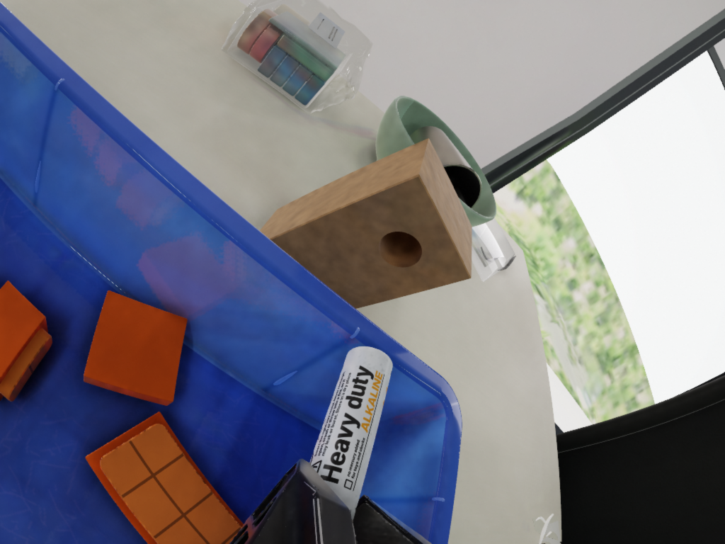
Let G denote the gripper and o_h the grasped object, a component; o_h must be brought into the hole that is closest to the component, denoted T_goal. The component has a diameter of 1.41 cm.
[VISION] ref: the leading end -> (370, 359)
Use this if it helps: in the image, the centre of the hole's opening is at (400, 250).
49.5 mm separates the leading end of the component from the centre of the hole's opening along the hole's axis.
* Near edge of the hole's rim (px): (405, 232)
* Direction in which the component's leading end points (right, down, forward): [0.24, -0.63, 0.74]
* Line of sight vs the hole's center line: 37°
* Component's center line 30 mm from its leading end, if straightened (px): (342, 450)
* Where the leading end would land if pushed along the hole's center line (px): (398, 259)
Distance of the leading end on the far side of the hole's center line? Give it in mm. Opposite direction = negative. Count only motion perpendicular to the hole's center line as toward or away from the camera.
4.7
